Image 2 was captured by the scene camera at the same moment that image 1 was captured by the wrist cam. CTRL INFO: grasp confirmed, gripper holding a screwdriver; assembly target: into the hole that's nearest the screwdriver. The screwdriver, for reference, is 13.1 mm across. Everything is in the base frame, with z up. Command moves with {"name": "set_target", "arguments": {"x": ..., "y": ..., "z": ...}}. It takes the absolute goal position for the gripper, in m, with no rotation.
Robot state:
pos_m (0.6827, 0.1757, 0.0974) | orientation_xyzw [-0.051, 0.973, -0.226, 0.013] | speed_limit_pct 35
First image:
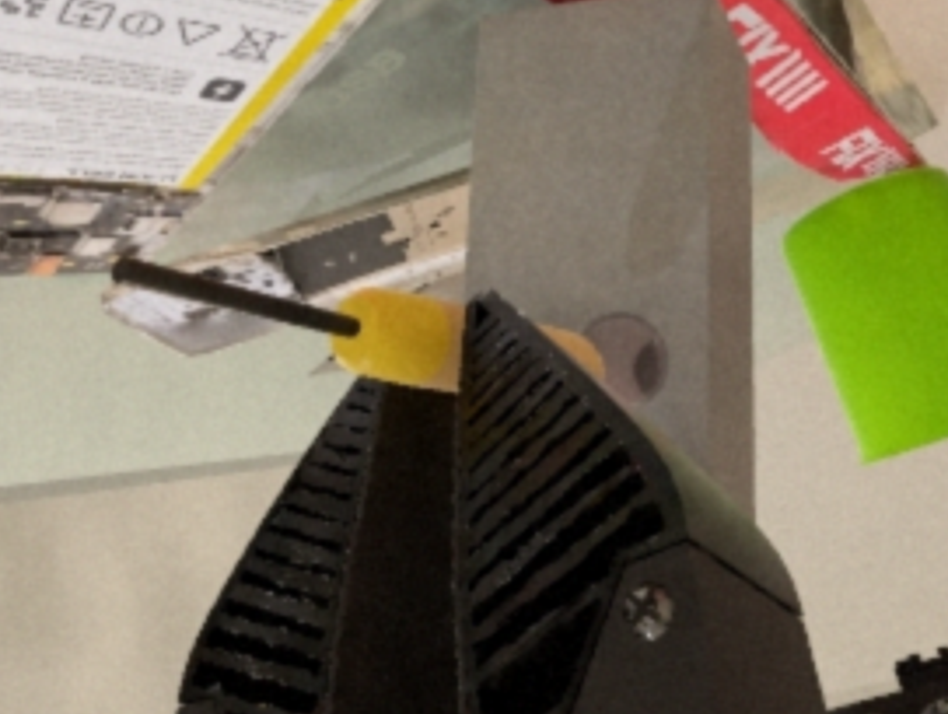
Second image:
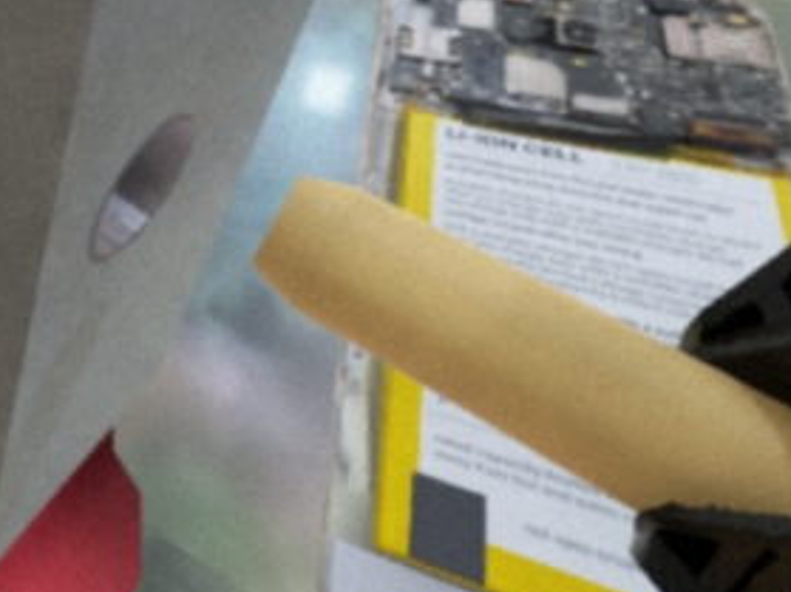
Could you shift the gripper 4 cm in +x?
{"name": "set_target", "arguments": {"x": 0.7227, "y": 0.1757, "z": 0.0974}}
